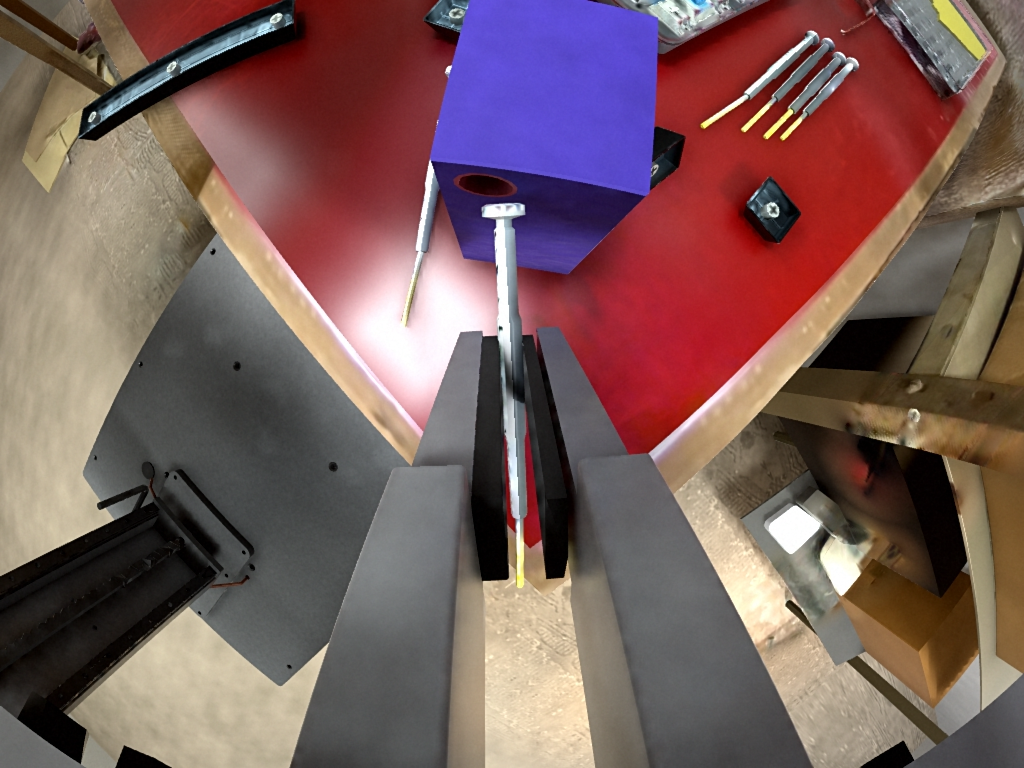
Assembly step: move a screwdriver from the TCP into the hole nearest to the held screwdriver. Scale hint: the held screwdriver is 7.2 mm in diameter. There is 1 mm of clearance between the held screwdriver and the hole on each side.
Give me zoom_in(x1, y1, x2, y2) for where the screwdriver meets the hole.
zoom_in(380, 110, 660, 390)
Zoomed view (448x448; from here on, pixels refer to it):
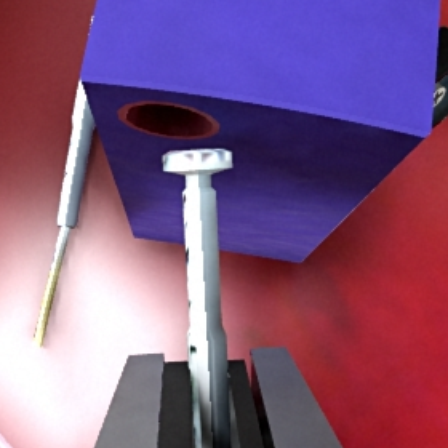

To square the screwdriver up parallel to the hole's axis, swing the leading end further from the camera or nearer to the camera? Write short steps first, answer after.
If it were straight, the screwdriver would be seen about 72° from end-on
It's seen about 90° from end-on
Its back end leans 90 - 72 = 18° further from the camera, so its leading end points nearer to the camera
=> further

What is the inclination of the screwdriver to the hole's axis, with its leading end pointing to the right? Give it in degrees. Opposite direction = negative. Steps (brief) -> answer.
Leading end at [196, 149]
30 mm back along its center line: [209, 421]
If it were straight, that would be at [152, 438]
The difference has a component of 59.3 px to the right
At about 9.38 px/mm, that's 59.3 / 9.38 = 6.3 mm
Its back end leans asin(6.3 / 30) = 12° that way, so its leading end points to the left
=> -12

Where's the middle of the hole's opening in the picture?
[168, 121]

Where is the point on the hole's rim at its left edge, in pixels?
[124, 115]

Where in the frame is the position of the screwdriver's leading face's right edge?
[231, 148]

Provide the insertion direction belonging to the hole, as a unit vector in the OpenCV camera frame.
[0.15, -0.99, -0.07]

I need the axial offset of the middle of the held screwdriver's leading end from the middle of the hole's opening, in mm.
2.7

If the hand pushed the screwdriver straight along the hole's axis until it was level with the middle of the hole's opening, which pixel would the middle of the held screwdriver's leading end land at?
[200, 126]
